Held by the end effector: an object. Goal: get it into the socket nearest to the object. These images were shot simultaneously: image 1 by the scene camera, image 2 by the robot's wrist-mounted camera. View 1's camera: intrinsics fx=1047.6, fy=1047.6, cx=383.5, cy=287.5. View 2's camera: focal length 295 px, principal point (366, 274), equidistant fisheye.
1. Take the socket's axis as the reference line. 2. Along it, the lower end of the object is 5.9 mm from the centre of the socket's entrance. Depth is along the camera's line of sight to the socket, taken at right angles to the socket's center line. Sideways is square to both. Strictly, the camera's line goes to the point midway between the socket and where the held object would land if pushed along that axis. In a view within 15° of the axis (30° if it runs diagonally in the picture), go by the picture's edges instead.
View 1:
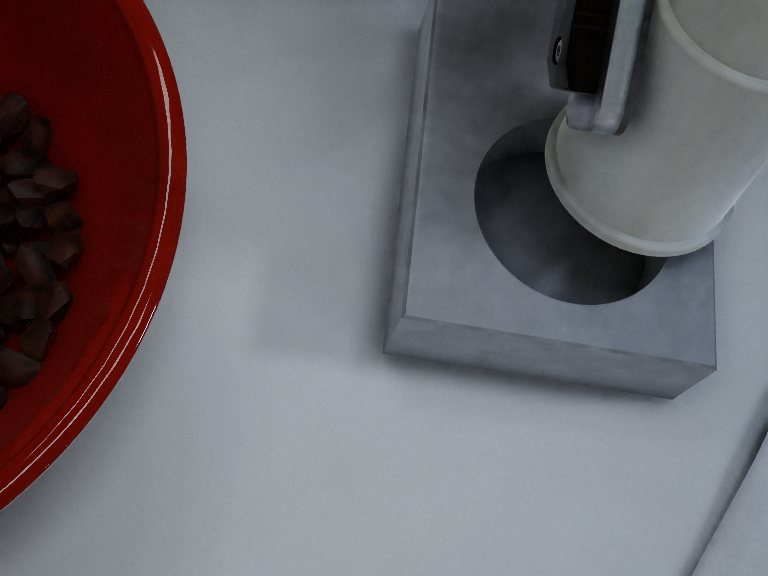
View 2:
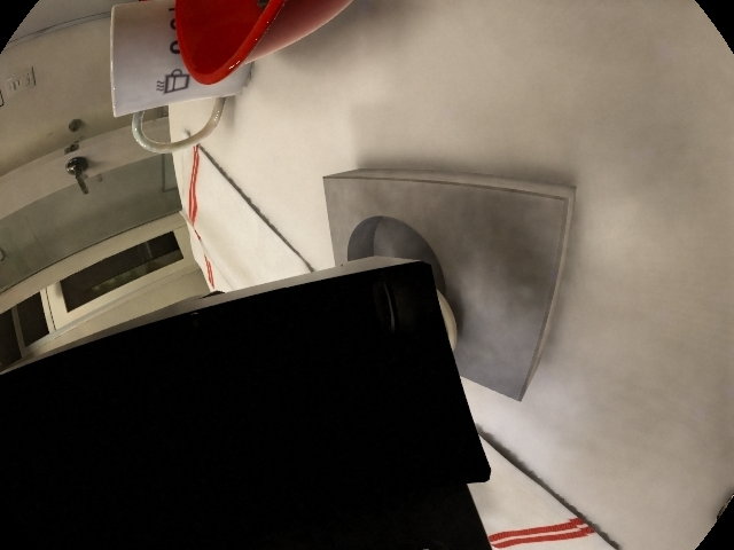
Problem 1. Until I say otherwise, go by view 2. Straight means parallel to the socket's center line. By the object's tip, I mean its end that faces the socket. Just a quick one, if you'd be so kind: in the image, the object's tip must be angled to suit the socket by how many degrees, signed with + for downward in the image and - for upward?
+5°
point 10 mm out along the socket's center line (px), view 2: (373, 288)
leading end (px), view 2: (400, 320)
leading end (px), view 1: (638, 172)
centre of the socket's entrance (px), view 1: (575, 207)
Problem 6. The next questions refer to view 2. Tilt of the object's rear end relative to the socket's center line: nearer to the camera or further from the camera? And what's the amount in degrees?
5° nearer
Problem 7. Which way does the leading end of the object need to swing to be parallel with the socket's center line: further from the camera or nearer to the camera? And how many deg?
5° nearer
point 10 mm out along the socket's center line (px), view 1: (590, 187)
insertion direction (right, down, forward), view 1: [-0.17, 0.38, 0.91]
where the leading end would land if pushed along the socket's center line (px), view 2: (409, 312)
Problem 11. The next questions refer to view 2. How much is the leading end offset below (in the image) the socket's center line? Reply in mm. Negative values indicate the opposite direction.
15.3
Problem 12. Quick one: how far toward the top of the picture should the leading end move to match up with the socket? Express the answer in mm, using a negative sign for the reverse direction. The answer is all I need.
15.3
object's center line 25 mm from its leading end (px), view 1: (685, 103)
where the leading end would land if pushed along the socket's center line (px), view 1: (628, 184)
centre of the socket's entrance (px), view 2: (390, 277)
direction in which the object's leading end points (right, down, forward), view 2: [0.60, -0.41, 0.69]
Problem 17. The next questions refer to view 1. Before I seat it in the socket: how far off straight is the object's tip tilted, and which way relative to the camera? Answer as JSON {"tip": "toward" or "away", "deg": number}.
{"tip": "toward", "deg": 6}
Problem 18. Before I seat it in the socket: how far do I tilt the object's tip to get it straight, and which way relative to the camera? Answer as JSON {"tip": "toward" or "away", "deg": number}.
{"tip": "away", "deg": 6}
